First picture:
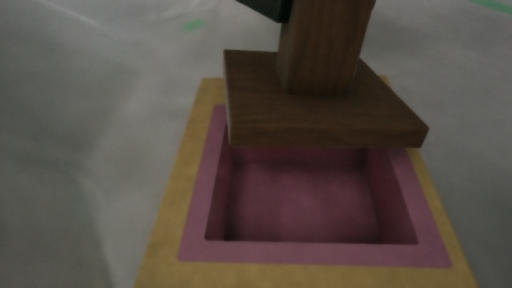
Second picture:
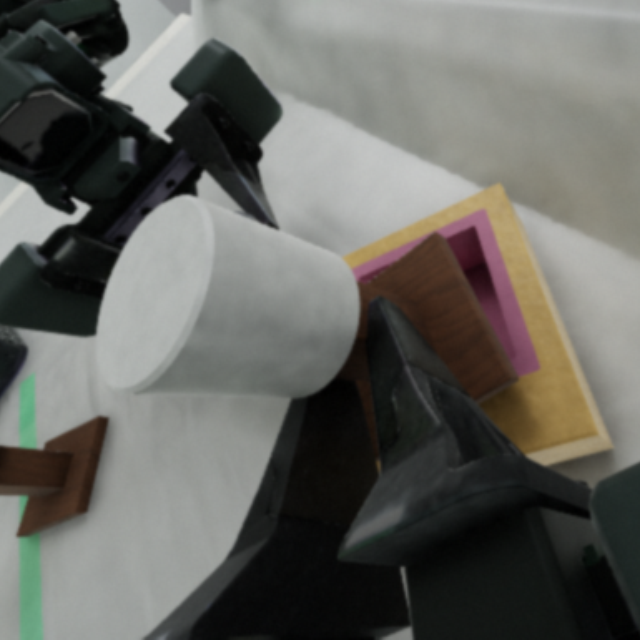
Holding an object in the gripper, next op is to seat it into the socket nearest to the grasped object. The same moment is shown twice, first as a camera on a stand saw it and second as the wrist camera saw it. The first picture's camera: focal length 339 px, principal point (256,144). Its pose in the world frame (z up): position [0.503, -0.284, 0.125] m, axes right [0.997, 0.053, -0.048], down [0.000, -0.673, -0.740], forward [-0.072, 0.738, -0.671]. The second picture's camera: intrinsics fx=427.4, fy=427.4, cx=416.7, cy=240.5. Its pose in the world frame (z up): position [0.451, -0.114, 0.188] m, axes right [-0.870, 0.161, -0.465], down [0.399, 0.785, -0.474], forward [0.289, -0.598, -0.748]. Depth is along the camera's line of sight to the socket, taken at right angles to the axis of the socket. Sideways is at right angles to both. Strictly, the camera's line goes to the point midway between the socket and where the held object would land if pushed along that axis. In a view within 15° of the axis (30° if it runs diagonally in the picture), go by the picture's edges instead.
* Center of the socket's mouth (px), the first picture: (303,165)
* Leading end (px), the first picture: (306,101)
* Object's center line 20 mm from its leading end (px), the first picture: (316,48)
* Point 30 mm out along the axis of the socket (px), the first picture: (308,95)
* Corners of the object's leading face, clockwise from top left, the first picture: (222,66), (354,72), (422,149), (229,148)
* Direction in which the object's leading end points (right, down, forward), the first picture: [-0.09, 0.82, 0.57]
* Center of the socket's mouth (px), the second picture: (426,311)
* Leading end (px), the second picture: (414,343)
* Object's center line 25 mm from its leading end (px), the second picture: (372,334)
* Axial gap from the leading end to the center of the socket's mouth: 14.3 mm
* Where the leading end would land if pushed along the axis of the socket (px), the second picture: (431,354)
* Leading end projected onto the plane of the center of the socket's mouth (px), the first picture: (304,131)
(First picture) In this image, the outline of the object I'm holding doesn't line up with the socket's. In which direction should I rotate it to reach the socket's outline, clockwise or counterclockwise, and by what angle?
Clockwise, 9.4°.
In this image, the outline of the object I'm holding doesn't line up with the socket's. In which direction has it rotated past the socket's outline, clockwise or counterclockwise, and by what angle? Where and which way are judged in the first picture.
Counterclockwise, 9.4°.
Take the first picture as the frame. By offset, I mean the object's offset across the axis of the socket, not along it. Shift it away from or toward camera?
Toward
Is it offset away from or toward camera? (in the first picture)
Away
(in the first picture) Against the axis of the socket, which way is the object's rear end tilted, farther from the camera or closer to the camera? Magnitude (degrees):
8.7 deg farther
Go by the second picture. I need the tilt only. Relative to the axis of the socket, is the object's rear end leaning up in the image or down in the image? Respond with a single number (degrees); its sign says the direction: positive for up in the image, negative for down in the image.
-10.8
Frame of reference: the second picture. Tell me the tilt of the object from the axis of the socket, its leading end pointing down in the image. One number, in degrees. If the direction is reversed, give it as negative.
-10.8
